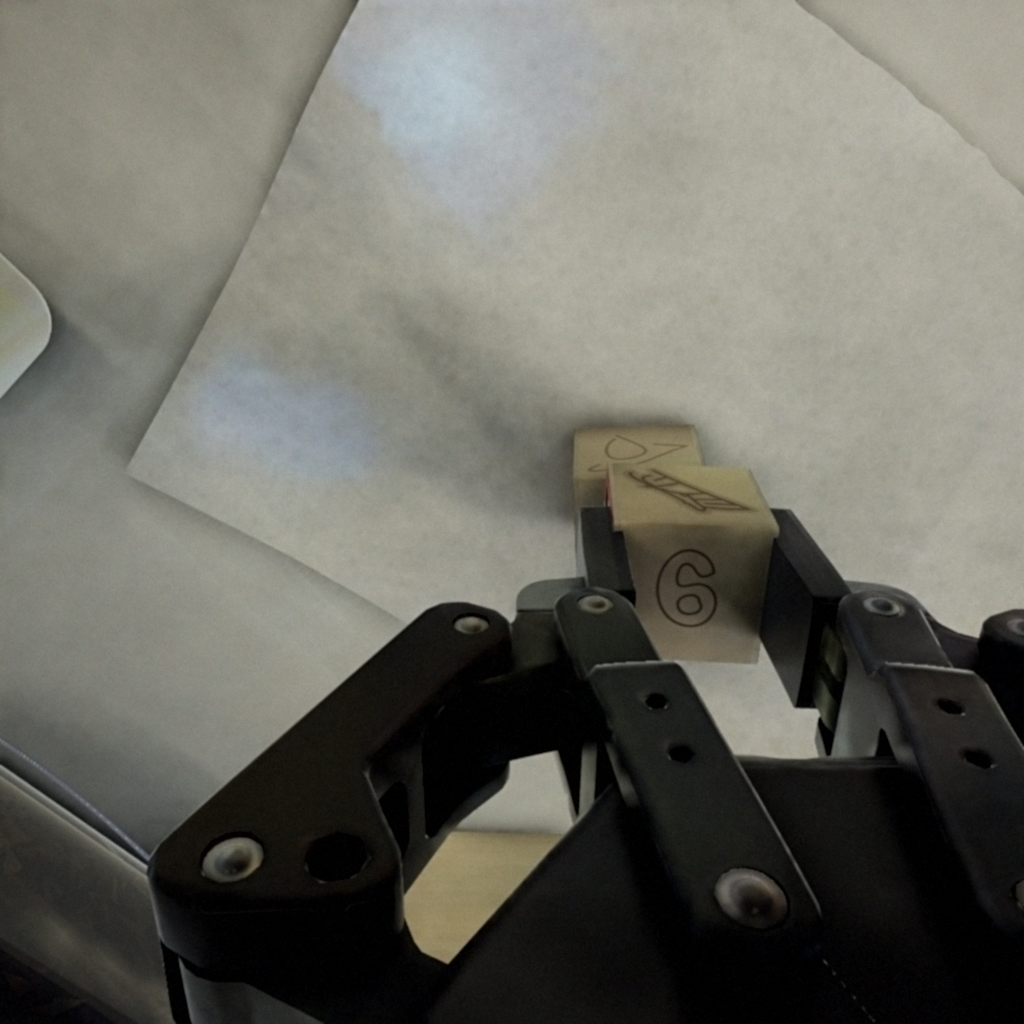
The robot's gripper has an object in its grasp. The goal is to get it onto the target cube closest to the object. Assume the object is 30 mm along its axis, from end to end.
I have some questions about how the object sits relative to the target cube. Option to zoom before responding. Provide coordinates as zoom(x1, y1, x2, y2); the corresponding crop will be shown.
zoom(520, 330, 870, 680)
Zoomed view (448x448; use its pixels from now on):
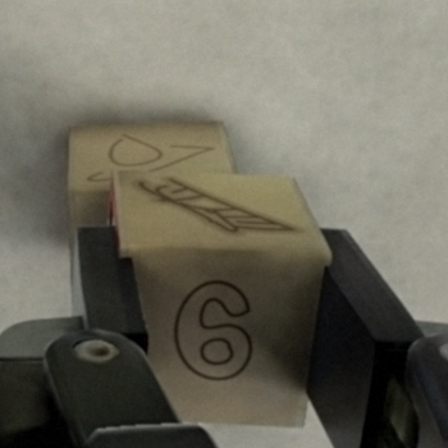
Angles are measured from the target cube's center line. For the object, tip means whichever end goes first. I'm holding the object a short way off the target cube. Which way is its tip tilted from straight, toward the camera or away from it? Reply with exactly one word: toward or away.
away
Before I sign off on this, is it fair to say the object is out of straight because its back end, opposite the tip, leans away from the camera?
No
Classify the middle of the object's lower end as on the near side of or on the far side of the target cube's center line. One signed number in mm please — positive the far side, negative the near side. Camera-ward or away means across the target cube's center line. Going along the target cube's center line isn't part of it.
-4.2
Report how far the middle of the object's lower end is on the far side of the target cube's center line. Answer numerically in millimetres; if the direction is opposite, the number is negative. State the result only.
-4.2
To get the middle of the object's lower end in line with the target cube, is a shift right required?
No
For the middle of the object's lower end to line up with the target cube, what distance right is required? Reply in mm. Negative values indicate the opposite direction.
-7.0
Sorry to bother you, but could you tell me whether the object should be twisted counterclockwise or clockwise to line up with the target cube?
Counterclockwise
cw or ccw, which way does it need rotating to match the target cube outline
ccw
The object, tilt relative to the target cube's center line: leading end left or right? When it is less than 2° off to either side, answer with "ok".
ok
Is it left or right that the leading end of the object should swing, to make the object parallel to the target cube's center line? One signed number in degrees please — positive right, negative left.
2
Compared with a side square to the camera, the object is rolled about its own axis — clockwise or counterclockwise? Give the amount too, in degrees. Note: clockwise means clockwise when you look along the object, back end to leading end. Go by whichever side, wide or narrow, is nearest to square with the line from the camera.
Clockwise, 18°
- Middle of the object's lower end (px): [192, 252]
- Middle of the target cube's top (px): [153, 262]
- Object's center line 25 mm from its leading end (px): [210, 325]
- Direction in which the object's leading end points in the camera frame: [0.06, -0.42, 0.91]
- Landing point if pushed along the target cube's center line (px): [190, 236]
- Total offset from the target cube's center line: 8.2 mm
